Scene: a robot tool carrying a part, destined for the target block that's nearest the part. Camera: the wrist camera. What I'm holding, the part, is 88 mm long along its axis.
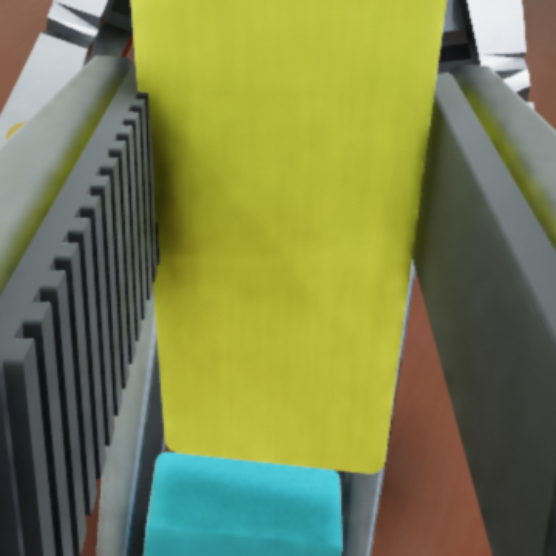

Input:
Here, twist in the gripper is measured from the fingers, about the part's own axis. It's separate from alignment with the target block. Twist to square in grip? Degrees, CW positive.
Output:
-6°
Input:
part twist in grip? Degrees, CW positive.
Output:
+6°
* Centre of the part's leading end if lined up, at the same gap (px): (263, 413)
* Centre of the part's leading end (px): (279, 428)
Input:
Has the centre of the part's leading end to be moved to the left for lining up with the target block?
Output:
Yes
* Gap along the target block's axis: 17.7 mm
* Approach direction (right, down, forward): [-0.14, 0.76, 0.63]
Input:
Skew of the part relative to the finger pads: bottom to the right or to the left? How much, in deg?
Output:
0 deg
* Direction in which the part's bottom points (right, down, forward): [-0.02, 0.77, 0.63]
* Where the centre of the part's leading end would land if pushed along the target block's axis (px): (262, 509)
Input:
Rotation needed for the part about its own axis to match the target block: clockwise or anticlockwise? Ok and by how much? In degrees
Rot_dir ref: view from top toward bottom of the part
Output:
6 deg anticlockwise
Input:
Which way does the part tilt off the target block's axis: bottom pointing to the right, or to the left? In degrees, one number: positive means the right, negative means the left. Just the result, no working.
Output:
7
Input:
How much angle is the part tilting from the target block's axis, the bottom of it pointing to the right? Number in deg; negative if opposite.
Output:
7
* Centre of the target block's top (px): (247, 495)
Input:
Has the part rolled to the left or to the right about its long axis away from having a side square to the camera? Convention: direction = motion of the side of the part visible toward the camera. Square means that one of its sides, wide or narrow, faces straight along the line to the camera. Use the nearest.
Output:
Left
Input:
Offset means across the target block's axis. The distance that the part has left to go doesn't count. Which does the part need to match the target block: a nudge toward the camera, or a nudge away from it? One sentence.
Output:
It needs a nudge away from the camera.
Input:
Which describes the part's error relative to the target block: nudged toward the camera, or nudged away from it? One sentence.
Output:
It's nudged toward the camera.
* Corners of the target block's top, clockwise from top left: (157, 447), (340, 466), (343, 545), (146, 526)
